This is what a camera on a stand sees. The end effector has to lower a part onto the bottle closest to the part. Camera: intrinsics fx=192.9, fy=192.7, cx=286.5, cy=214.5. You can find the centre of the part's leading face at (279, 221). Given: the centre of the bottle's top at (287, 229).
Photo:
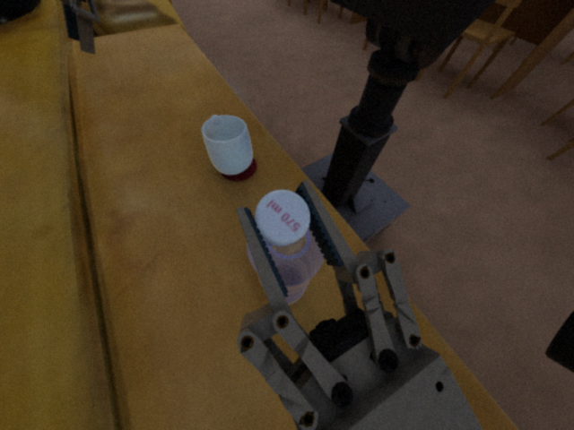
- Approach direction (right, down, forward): [-0.02, 0.49, 0.87]
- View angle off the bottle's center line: 25 degrees
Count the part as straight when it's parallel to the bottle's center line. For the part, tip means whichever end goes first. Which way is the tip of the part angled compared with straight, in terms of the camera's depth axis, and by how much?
Away from the camera, 18°
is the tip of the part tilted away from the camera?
yes
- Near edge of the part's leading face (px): (277, 246)
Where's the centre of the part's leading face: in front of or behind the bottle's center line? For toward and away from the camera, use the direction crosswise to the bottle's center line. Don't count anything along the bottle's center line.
Behind
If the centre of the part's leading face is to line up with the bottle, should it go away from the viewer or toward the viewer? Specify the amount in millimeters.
Toward, 2.5 mm
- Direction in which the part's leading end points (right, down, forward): [-0.16, 0.20, 0.97]
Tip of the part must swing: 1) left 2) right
2
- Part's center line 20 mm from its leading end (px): (283, 215)
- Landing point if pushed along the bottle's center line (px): (279, 225)
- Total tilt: 19 degrees
